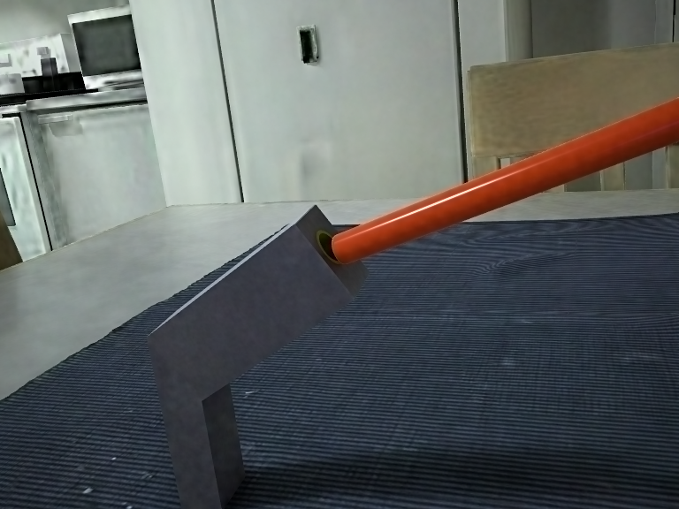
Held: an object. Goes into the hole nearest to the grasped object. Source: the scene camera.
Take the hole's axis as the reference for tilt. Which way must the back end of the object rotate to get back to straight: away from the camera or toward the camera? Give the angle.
Away from the camera, 6°

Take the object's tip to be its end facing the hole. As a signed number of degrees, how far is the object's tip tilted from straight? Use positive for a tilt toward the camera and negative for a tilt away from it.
-6°

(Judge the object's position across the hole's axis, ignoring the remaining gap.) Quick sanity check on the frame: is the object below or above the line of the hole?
Below

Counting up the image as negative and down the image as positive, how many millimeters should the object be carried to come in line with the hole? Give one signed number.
-2.3 mm

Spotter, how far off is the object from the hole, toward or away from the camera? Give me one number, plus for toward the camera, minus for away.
+3.6 mm

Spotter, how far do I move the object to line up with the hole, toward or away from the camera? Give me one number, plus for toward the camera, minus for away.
-3.6 mm

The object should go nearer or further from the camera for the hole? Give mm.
Further, 3.6 mm.

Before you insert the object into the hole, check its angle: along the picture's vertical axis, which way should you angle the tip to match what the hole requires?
Down

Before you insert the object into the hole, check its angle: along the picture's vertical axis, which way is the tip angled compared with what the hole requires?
Up

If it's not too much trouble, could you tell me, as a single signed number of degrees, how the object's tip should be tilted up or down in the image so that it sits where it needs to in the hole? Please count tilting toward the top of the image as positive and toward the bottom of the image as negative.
-12°
